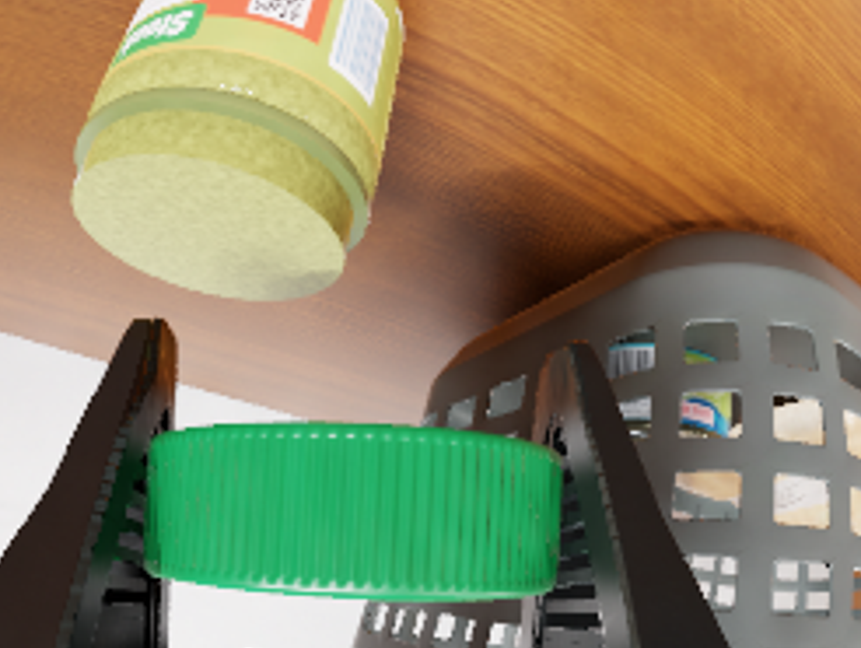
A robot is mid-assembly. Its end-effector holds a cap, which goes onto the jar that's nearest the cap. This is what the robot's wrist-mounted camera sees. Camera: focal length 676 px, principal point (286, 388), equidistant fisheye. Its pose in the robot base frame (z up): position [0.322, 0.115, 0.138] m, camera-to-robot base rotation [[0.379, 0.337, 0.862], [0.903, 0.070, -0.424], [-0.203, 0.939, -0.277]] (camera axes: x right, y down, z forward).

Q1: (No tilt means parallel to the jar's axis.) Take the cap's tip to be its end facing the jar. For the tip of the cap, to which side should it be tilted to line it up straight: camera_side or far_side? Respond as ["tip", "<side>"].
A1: ["tip", "far_side"]
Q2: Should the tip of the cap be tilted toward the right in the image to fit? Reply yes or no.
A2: yes
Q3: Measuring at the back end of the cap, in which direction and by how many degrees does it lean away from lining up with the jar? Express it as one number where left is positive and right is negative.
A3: -9°
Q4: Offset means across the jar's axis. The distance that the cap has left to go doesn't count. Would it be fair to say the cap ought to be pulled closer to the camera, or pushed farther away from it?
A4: pushed
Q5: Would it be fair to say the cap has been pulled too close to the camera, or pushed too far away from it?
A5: pulled
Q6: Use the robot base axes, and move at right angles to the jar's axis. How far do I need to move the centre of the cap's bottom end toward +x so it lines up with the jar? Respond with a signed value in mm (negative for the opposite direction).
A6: 0
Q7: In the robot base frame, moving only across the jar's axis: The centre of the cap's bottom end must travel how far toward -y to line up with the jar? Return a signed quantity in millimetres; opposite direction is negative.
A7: 41
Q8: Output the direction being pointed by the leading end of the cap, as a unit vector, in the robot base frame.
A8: [-0.11, -0.11, -0.99]
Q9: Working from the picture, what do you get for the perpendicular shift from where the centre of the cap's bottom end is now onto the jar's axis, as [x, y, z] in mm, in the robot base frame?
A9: [0.0, -40.7, 0.0]
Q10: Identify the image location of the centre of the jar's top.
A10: (204, 239)
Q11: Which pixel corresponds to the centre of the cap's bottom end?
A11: (355, 458)
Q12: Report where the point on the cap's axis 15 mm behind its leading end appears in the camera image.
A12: (350, 551)
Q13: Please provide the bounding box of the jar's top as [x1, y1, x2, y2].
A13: [70, 155, 343, 301]
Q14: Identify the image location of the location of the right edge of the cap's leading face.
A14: (539, 468)
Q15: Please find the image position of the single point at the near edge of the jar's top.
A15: (203, 159)
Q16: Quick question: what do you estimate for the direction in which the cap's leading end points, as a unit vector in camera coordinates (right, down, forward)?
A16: [0.06, -0.97, 0.22]
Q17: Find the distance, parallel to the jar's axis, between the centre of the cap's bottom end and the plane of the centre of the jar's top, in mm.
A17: 42 mm
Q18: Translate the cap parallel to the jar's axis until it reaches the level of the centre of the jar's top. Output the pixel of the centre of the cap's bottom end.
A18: (394, 234)
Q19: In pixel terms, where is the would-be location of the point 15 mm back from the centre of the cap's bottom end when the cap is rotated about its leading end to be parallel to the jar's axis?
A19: (337, 549)
